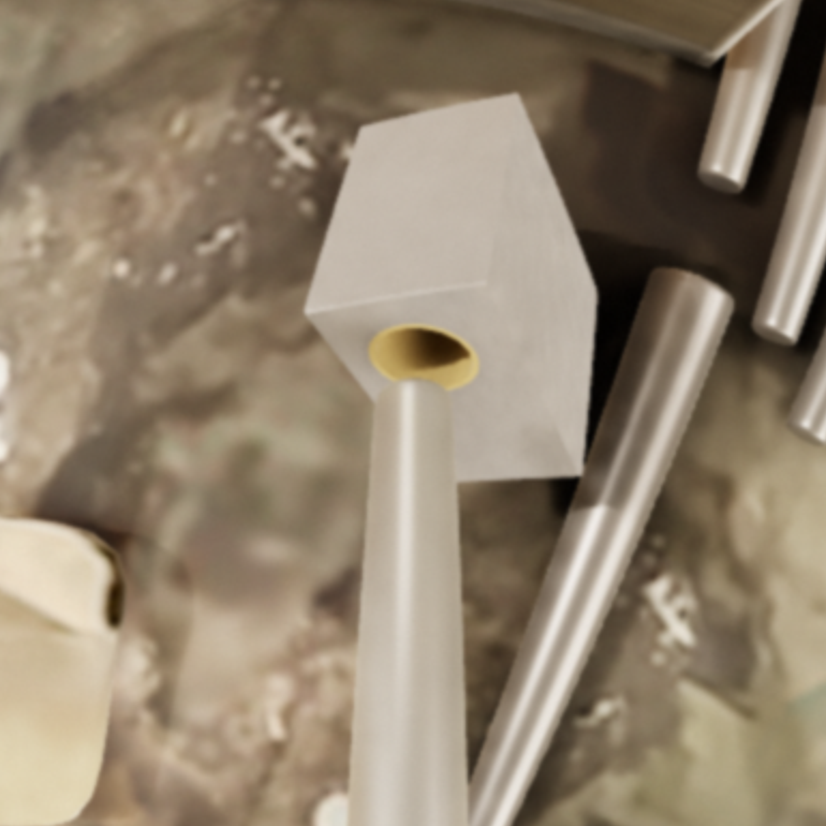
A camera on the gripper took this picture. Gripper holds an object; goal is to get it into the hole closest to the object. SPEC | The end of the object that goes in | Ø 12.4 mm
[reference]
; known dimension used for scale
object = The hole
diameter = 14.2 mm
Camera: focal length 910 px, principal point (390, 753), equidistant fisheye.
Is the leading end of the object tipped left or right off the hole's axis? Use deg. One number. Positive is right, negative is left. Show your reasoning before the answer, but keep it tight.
Leading end at (414, 398)
50 mm back along its center line: (408, 759)
If it were straight, that would be at (345, 758)
The difference has a component of 61.7 px right
At about 8.73 px/mm, that's 61.7 / 8.73 = 7.1 mm
Its tail end leans asin(7.1 / 50) = 8° that way, so its leading end points left
So: -8
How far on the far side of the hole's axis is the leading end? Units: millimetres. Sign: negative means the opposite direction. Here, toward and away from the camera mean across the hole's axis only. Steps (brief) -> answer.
Leading end at (414, 398), hole at (423, 359)
Gap along the axis ≈ 9.5 mm
Pushed straight in, it lands at (424, 344)
Its miss has a component of 14.6 px to the near side
Scale that way ≈ 4.15 px/mm
Offset = 14.6 / 4.15 = 3.5 mm
So: -3.5
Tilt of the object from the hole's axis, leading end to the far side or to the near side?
far side
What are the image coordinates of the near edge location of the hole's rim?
(429, 329)
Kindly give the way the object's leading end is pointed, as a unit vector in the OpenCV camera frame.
[0.02, -0.97, 0.26]
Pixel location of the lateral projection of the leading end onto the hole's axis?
(413, 412)
